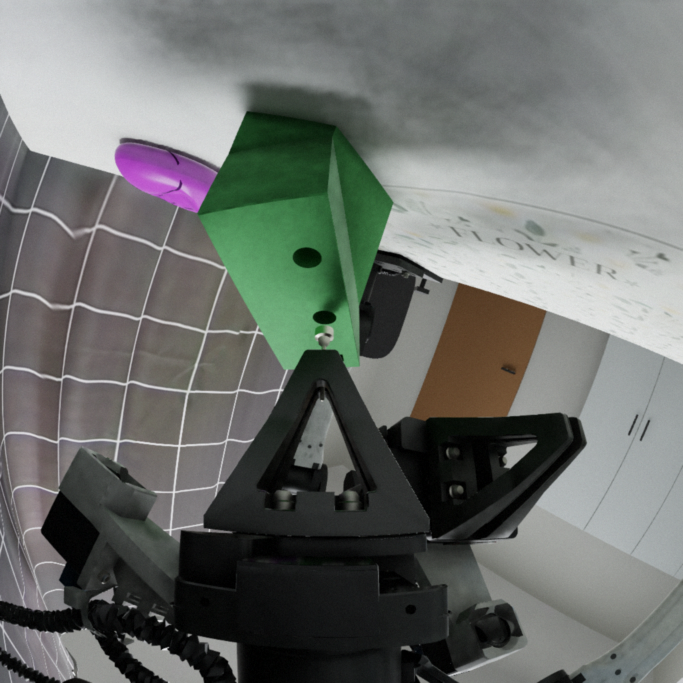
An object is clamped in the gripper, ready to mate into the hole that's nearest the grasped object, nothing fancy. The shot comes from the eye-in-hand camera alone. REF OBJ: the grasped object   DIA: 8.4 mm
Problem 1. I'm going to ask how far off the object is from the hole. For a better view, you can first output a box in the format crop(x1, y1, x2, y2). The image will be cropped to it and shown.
crop(290, 270, 390, 370)
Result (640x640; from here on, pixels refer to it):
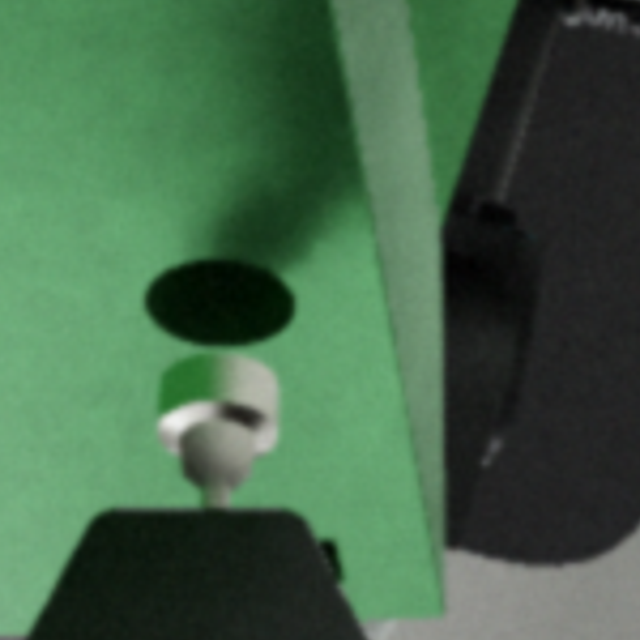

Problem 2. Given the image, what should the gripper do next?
Shift the object 1.6 mm farther from the camera. Then slide it straight in.
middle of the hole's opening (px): (219, 304)
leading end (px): (219, 386)
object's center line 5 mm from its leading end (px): (217, 446)
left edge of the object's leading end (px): (160, 383)
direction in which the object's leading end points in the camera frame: [0.00, -0.85, 0.52]
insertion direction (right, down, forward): [0.02, -0.85, 0.52]
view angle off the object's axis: 56.9°
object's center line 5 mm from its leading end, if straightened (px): (216, 446)
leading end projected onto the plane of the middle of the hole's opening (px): (224, 292)
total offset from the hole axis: 1.6 mm
